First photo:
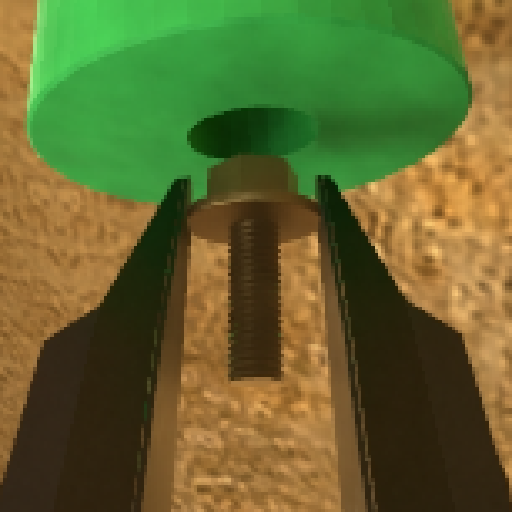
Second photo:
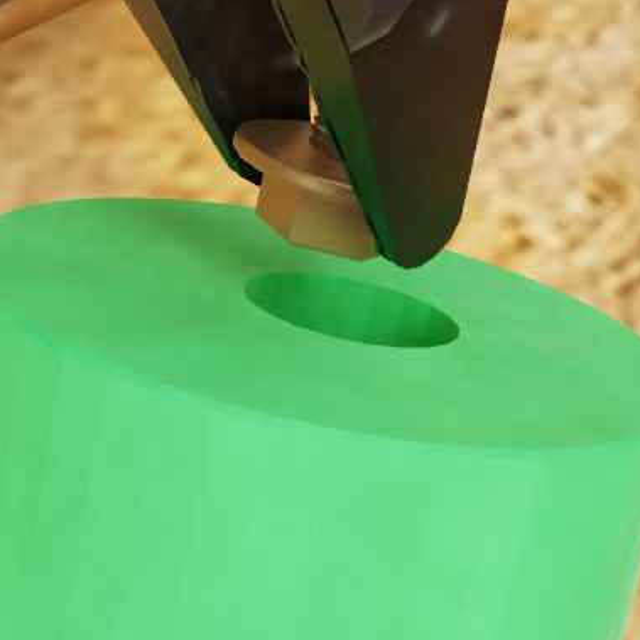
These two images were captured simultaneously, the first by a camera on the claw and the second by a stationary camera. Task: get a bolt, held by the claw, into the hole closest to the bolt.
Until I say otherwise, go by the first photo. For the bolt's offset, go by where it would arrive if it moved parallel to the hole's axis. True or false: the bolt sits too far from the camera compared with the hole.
False
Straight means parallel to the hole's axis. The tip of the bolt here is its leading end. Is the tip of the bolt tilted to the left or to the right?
The tip is tilted to the right.
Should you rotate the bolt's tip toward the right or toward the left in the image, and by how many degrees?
Toward the left, 3°
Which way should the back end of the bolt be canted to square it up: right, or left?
It should be canted right.
